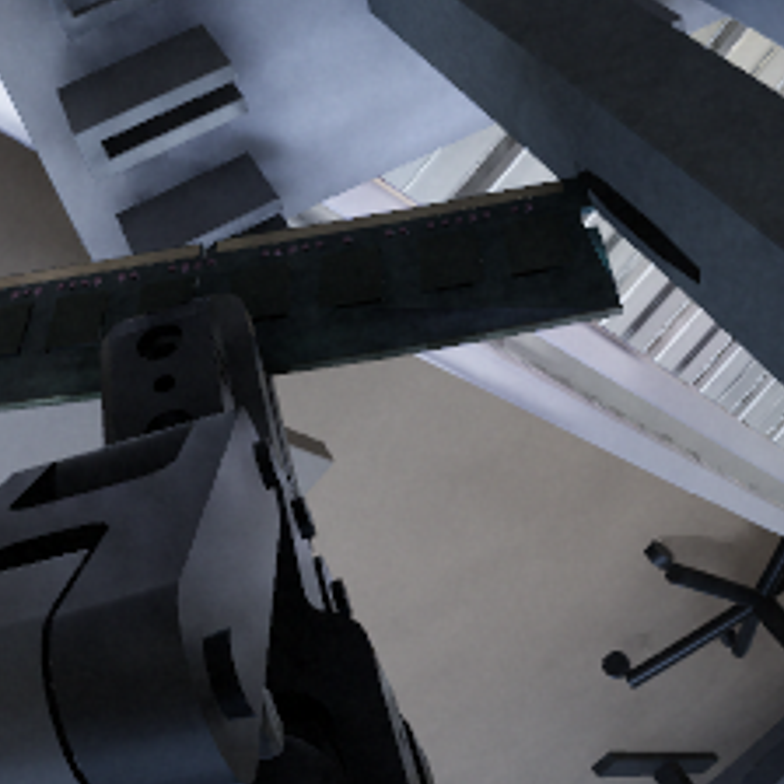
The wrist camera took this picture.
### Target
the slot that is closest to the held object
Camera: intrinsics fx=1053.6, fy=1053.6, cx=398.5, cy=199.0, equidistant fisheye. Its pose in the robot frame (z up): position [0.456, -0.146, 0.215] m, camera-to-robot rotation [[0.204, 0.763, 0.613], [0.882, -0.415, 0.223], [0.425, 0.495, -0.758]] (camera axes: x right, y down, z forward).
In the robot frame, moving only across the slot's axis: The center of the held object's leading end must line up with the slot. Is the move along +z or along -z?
-z
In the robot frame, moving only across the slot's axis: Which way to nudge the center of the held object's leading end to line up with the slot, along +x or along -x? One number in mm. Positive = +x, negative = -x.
3
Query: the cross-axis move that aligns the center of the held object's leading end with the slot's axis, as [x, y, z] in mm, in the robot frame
[2.5, 0.0, -3.2]
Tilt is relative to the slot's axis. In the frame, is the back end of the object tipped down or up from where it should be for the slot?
up
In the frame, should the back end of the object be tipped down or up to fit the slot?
down
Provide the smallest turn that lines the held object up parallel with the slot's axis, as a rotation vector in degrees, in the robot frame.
[-23, 0, 1]
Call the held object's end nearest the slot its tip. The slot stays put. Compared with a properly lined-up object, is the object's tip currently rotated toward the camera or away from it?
The tip is rotated 16° toward the camera.
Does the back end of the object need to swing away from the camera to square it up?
No
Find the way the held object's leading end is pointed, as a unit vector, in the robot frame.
[0.02, 0.92, 0.39]
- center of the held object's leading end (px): x=602, y=240
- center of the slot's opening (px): x=633, y=219
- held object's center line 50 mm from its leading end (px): x=273, y=297
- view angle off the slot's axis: 66 deg
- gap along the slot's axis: 8 mm
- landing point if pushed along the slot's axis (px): x=644, y=217
